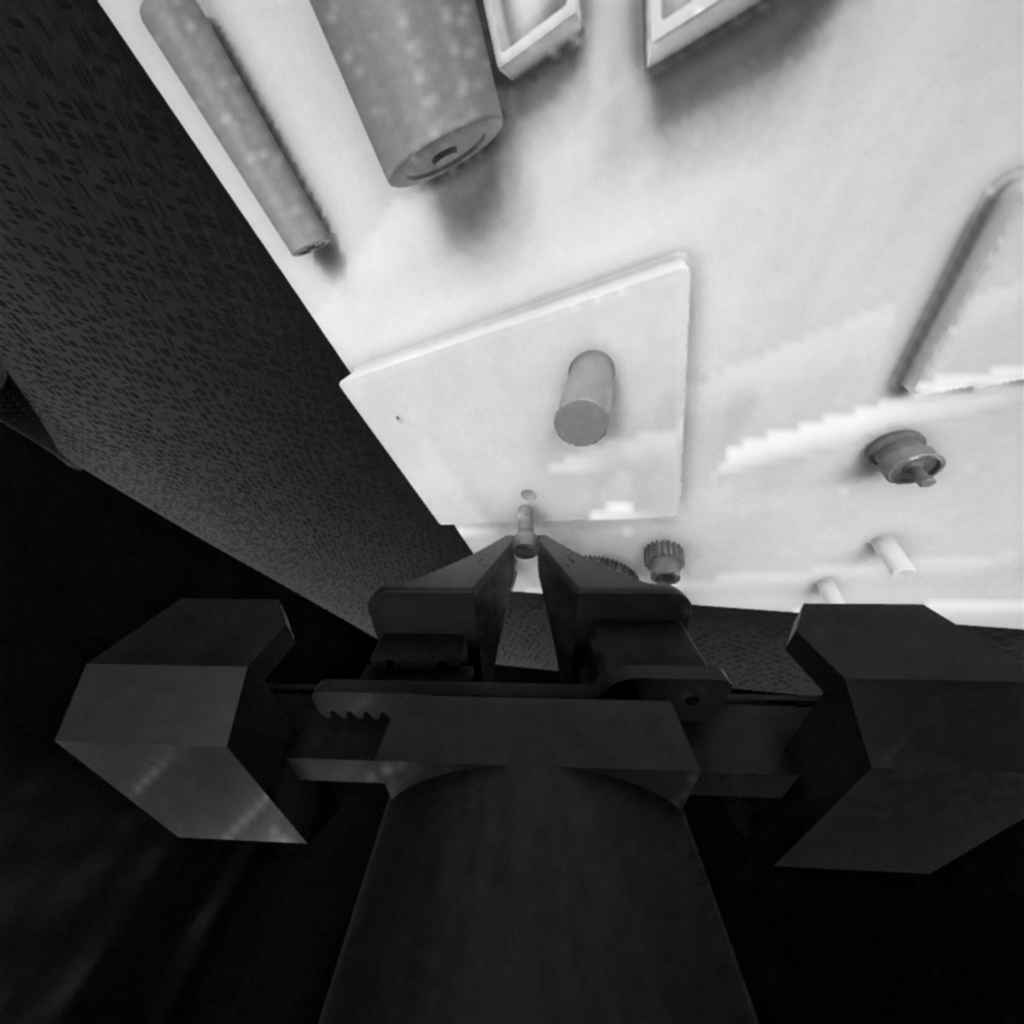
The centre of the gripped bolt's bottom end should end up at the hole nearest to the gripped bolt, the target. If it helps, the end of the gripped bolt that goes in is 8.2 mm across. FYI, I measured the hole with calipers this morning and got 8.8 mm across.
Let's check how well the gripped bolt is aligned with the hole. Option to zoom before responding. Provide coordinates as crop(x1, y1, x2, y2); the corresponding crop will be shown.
crop(460, 460, 560, 560)
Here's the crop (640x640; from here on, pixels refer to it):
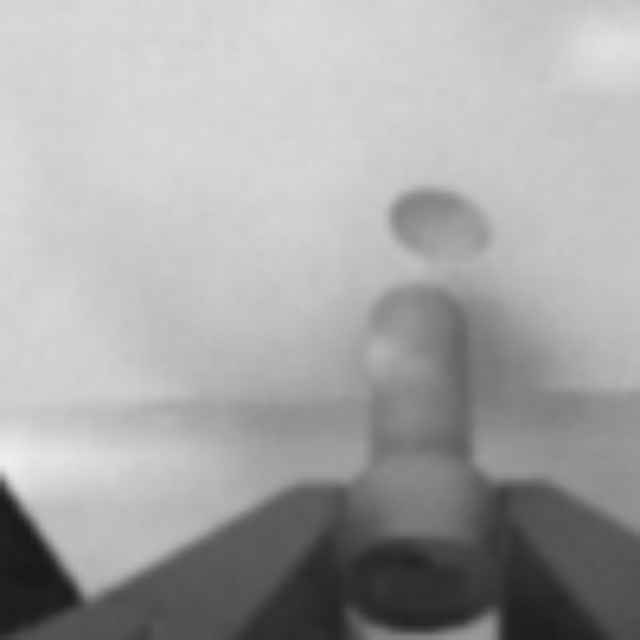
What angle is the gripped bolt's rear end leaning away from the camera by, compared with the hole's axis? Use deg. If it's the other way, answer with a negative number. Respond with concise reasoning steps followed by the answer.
If it were straight, the gripped bolt would be seen about 49° from end-on
It's seen about 46° from end-on
Its rear end leans 49 - 46 = 3° towards the camera, so its leading end points away from the camera
Answer: -3
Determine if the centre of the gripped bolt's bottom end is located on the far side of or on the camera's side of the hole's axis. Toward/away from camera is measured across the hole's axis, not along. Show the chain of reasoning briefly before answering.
Leading end at (417, 317), hole at (439, 228)
Gap along the axis ≈ 8.9 mm
Pushed straight in, it lands at (440, 245)
Its miss has a component of 15.5 px away from the camera
Scale that way ≈ 7.88 px/mm
Offset = 15.5 / 7.88 = 2.0 mm
Answer: Far side
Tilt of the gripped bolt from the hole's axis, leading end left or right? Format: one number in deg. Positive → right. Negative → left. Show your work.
Leading end at (417, 317)
20 mm back along its center line: (420, 501)
If it were straight, that would be at (358, 498)
The difference has a component of 60.2 px right
At about 12.75 px/mm, that's 60.2 / 12.75 = 4.7 mm
Its rear end leans asin(4.7 / 20) = 14° that way, so its leading end points left
Answer: -14
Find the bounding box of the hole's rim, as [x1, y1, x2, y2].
[389, 190, 489, 265]
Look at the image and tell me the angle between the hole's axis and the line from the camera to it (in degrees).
46°
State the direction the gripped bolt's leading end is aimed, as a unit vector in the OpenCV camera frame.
[0.02, -0.73, 0.69]
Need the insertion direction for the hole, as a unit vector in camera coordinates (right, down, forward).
[0.26, -0.72, 0.64]
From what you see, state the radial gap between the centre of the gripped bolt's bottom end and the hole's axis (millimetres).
2.1 mm
